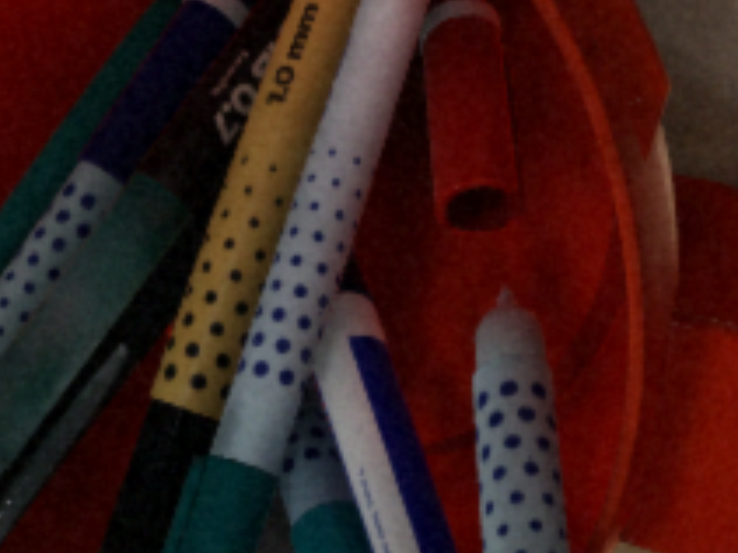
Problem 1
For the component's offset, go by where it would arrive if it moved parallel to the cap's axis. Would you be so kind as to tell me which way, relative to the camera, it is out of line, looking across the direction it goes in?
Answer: Toward the camera

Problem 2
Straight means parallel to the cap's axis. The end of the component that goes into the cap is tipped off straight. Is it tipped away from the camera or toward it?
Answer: away

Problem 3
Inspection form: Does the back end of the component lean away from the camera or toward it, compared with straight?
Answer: The back end leans 4° toward the camera.

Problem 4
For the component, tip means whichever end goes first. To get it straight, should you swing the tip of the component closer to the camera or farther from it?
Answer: closer

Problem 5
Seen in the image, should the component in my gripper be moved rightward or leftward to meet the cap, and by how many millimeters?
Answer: Leftward, 2.4 mm
